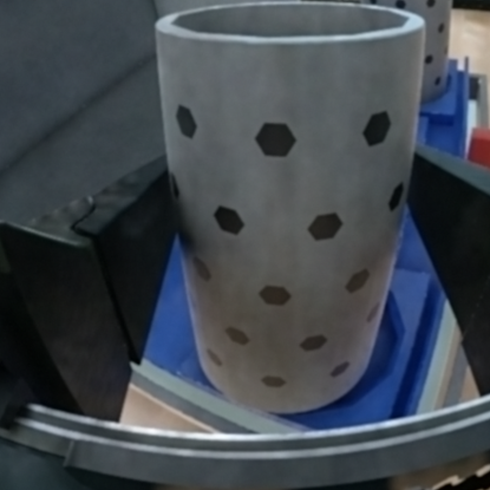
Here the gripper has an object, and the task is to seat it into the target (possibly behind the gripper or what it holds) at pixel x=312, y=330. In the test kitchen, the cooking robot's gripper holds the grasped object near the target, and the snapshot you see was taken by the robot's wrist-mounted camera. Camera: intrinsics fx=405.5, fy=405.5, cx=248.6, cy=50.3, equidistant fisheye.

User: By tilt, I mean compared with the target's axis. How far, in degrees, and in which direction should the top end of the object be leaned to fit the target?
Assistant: 8° to the left
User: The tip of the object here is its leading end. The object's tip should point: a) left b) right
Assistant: b
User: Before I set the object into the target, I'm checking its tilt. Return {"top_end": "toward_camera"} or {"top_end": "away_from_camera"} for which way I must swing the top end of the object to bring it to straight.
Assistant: {"top_end": "toward_camera"}
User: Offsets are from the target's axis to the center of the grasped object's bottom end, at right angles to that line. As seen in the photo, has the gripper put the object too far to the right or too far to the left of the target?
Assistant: It has put it too far to the left.
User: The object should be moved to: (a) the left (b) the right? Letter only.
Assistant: b
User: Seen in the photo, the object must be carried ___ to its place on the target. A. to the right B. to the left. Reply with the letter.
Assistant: A
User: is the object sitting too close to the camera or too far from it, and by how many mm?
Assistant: too close to the camera, 7.1 mm
